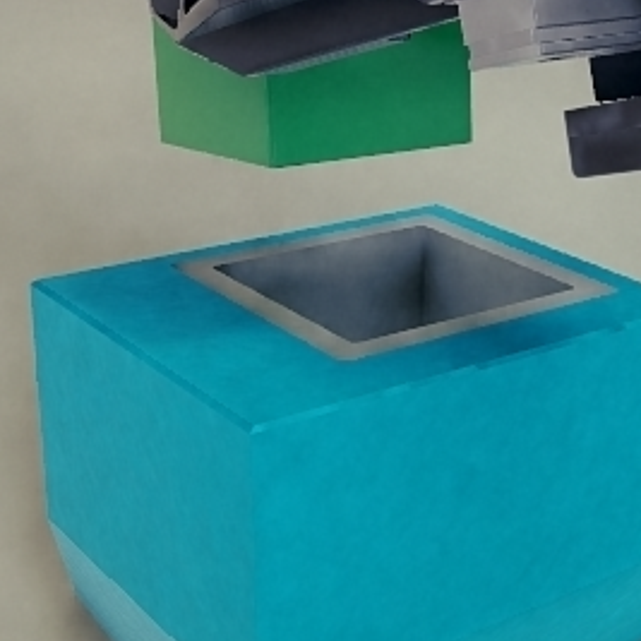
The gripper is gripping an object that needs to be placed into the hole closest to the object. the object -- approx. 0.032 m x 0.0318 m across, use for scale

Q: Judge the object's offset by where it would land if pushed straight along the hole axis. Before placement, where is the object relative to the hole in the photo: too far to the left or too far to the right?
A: It's too far to the left.
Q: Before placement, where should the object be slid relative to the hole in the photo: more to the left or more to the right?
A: It should be slid more to the right.
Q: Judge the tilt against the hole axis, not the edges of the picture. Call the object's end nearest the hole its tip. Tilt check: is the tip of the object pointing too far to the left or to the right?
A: right
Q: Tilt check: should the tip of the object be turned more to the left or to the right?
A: left
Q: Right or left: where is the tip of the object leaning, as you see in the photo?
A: right
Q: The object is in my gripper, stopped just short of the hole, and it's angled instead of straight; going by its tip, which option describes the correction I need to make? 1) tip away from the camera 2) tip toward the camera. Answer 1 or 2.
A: 1
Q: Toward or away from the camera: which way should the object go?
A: Toward the camera
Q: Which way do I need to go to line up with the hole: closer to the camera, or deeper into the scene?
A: Closer to the camera.
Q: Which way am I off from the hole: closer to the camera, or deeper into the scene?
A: Deeper into the scene.
